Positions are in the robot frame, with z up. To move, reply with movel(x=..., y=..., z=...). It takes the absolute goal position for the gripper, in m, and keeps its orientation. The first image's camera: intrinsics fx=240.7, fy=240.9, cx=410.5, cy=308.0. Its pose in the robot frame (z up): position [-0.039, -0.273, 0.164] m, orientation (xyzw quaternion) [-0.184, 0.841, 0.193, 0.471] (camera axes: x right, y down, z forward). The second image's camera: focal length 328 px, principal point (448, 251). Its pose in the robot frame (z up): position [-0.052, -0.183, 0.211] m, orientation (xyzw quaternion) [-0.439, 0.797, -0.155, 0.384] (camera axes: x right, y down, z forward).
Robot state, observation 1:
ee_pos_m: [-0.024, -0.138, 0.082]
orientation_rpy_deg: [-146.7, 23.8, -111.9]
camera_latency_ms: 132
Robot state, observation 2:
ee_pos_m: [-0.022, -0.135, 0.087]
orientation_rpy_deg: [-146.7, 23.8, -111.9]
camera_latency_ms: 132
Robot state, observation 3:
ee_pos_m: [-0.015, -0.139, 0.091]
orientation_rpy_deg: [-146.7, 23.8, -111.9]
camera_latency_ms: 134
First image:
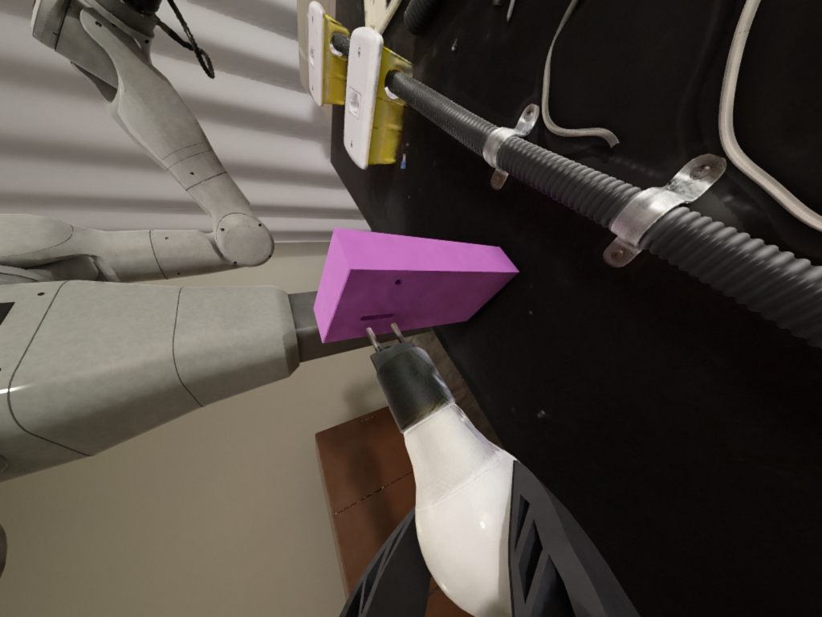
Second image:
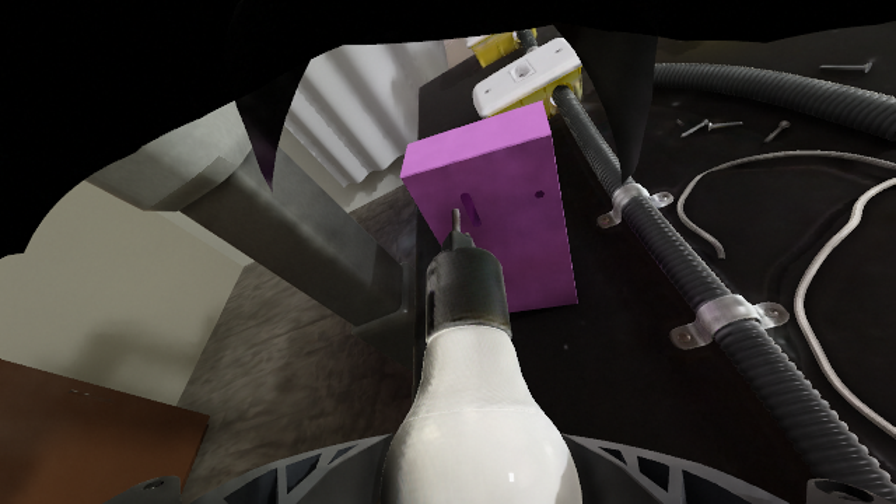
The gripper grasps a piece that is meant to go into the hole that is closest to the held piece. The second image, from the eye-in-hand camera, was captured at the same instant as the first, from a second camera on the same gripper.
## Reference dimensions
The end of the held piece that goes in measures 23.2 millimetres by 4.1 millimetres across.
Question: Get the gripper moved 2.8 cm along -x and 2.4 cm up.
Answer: movel(x=-0.043, y=-0.139, z=0.115)
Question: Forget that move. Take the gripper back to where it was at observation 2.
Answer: movel(x=-0.022, y=-0.135, z=0.087)
